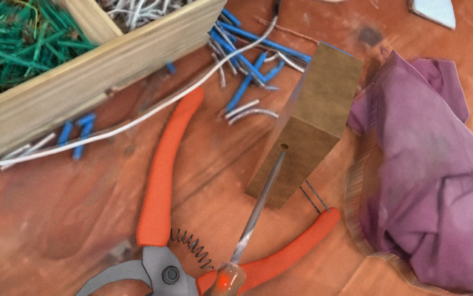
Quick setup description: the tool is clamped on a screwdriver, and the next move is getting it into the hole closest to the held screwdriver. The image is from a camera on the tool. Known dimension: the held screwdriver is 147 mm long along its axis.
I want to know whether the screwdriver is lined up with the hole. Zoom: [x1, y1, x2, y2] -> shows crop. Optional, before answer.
[230, 110, 330, 210]
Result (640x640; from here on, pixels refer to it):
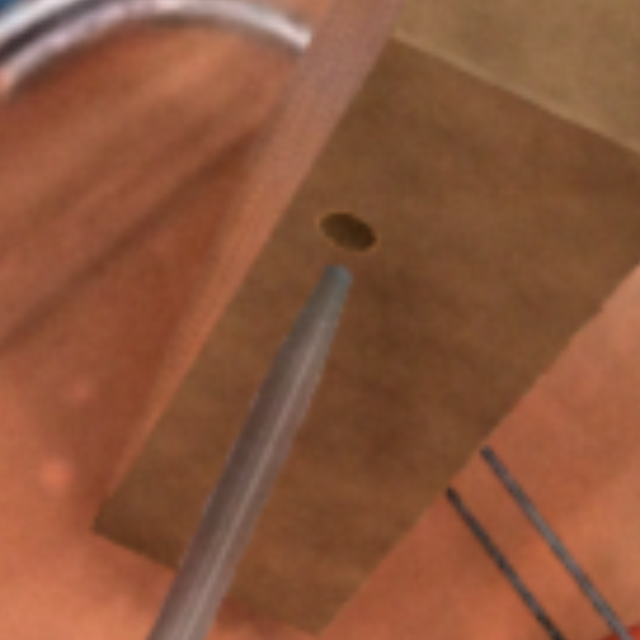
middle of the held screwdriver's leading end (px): (339, 272)
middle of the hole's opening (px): (348, 231)
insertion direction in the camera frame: [0.36, -0.76, 0.55]
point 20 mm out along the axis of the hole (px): (279, 410)
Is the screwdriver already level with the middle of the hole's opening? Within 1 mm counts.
no
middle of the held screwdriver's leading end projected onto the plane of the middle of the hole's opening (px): (362, 212)
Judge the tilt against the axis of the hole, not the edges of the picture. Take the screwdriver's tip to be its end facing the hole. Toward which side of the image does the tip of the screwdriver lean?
Right
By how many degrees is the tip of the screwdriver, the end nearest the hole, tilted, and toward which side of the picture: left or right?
2.5° to the right
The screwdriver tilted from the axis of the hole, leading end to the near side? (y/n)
yes
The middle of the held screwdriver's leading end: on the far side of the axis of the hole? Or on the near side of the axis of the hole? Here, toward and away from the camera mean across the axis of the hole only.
near side
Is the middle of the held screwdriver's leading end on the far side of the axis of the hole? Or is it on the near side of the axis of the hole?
near side
